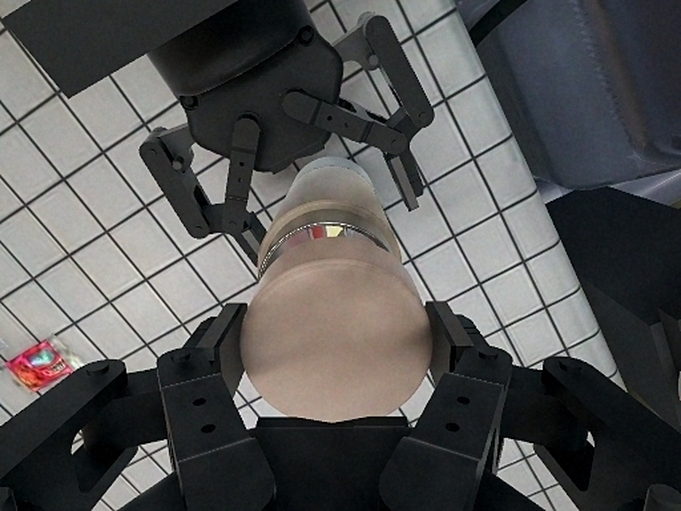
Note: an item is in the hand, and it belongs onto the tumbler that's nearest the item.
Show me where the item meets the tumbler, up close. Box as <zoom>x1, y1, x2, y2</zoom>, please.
<zoom>160, 190, 450, 480</zoom>
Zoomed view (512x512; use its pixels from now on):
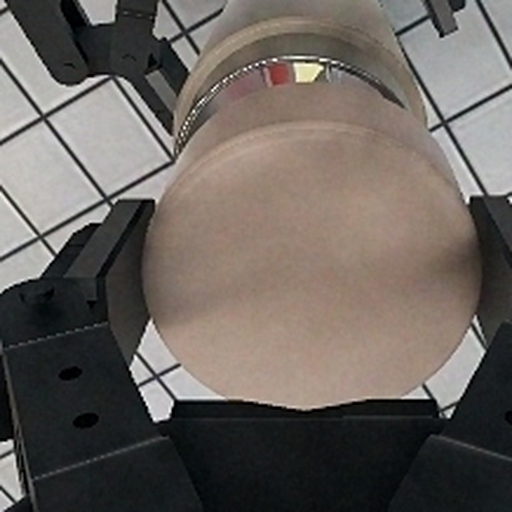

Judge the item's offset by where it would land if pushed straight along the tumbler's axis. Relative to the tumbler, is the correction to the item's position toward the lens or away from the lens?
Toward the lens

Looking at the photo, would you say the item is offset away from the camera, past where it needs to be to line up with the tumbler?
Yes
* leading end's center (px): x=313, y=220
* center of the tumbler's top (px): x=299, y=177
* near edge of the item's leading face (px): x=315, y=80
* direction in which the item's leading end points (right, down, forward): [0.00, -0.34, 0.94]
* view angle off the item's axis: 28 degrees
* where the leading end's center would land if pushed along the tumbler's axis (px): x=313, y=204
